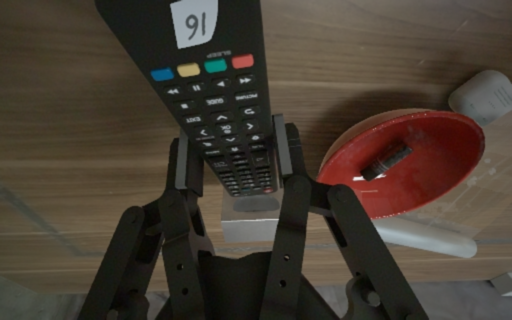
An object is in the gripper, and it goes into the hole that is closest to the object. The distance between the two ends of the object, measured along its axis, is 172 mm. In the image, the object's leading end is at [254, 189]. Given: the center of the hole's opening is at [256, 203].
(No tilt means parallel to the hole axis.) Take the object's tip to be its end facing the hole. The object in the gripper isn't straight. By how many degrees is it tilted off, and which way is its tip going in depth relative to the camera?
16°, tip away from the camera
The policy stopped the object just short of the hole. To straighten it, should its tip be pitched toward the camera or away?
Its tip should be pitched toward the camera.
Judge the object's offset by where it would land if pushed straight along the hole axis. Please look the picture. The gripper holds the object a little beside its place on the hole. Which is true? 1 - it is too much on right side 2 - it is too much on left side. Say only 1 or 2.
2
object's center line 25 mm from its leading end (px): [250, 178]
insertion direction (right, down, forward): [0.00, 0.72, 0.70]
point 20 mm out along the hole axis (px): [256, 190]
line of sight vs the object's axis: 24°
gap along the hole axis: 22 mm
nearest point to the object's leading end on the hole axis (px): [256, 189]
